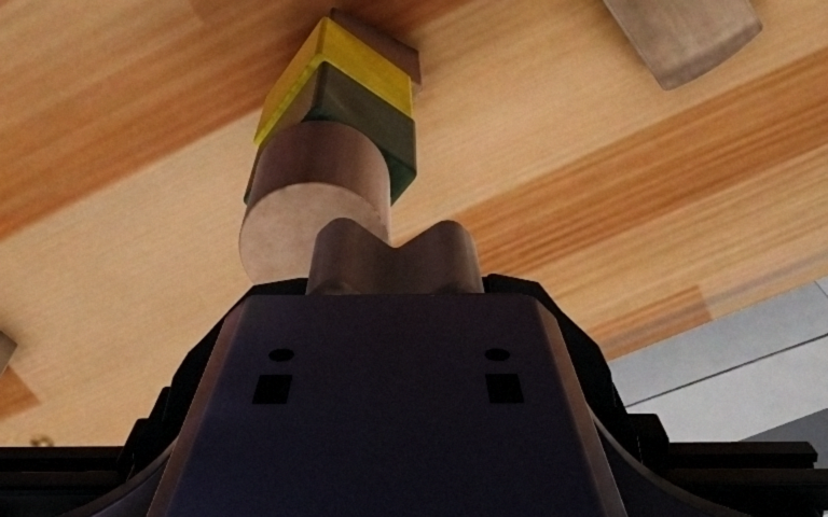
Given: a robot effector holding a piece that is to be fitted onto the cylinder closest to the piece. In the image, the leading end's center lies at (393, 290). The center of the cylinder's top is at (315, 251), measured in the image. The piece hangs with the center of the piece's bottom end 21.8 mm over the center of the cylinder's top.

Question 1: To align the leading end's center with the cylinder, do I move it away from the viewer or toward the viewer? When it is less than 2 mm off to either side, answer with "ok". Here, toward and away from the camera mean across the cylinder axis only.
Away
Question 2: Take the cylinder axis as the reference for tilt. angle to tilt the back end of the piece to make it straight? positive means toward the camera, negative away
-7°
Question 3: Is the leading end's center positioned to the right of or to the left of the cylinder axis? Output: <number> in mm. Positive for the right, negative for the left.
+14.2
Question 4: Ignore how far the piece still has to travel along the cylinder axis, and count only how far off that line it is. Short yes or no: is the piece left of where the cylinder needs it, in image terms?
No
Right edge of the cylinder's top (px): (392, 256)
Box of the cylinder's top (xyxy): [237, 182, 391, 314]
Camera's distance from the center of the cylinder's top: 18.6 cm
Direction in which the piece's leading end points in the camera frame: [-0.02, -0.41, 0.91]
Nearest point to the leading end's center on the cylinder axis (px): (305, 317)
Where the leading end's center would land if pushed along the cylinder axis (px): (394, 226)
